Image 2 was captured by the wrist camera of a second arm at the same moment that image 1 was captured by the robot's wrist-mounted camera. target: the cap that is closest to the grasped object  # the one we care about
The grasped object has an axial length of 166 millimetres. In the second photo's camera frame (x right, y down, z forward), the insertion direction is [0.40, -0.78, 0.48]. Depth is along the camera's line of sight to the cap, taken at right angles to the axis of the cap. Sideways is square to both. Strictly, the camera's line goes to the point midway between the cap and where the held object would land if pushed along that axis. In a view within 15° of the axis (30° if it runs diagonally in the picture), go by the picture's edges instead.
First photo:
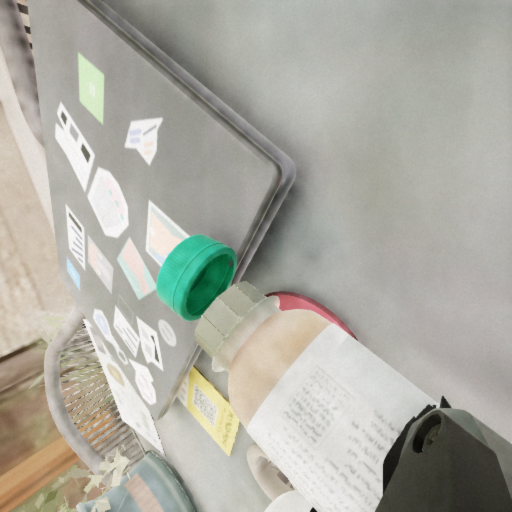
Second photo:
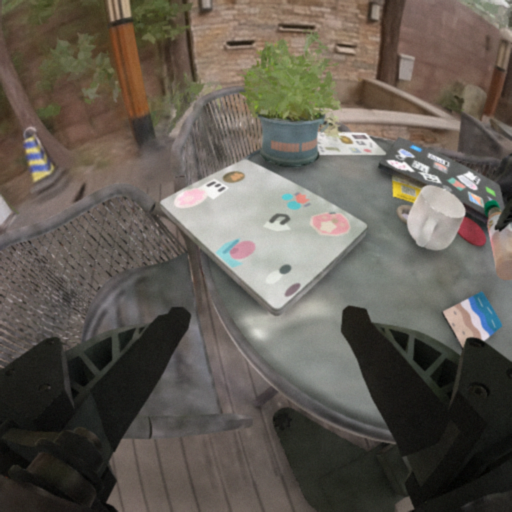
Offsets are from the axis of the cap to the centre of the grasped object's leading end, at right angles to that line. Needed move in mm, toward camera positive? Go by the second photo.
-6.6 mm
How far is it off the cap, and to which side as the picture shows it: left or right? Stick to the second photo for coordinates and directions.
4.6 mm to the right
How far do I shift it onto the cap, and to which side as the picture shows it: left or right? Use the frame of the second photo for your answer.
4.6 mm to the left
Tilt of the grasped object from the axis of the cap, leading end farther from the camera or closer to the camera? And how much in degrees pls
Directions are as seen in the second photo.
7.8° farther
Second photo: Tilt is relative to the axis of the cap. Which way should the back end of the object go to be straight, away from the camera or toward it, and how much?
Away from the camera, 7.8 degrees.
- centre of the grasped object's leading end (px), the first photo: (224, 312)
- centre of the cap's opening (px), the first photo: (211, 285)
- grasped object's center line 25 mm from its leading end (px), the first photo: (265, 350)
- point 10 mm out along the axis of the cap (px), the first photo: (227, 295)
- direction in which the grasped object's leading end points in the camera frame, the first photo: [-0.72, -0.56, 0.41]
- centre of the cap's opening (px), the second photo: (492, 211)
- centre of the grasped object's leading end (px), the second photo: (495, 213)
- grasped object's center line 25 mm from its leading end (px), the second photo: (497, 220)
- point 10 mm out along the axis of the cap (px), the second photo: (493, 214)
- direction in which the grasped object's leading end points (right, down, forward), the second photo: [0.48, -0.69, 0.54]
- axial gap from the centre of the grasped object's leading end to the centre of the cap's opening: 15.0 mm
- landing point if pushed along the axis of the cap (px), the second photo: (494, 209)
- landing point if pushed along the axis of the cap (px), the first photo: (200, 295)
